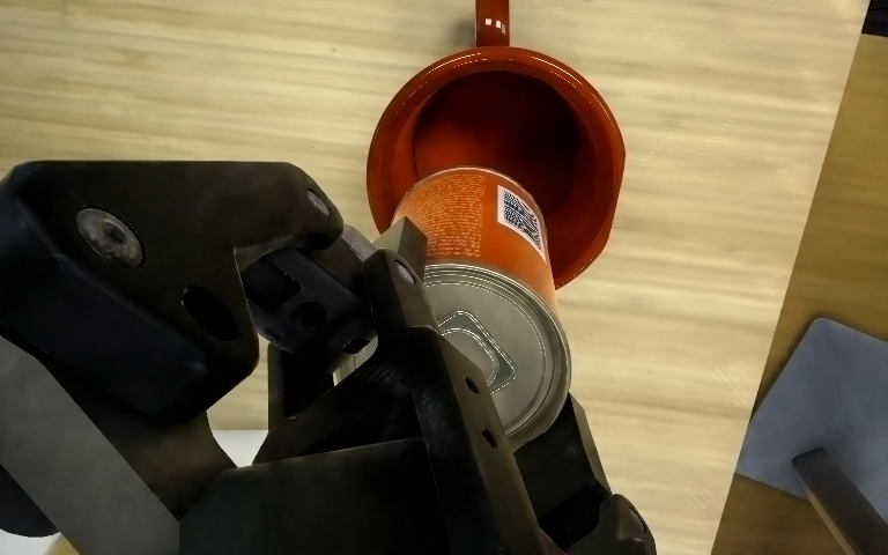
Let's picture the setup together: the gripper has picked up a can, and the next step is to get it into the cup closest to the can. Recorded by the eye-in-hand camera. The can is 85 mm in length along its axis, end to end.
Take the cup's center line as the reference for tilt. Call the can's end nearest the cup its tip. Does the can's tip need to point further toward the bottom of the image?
Yes

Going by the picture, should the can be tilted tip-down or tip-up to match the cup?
tip-down

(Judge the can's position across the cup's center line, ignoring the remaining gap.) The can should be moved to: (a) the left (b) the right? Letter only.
b

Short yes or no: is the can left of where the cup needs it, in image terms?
Yes

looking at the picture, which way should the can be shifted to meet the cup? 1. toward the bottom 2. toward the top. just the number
2

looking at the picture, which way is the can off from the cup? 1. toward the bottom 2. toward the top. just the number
1
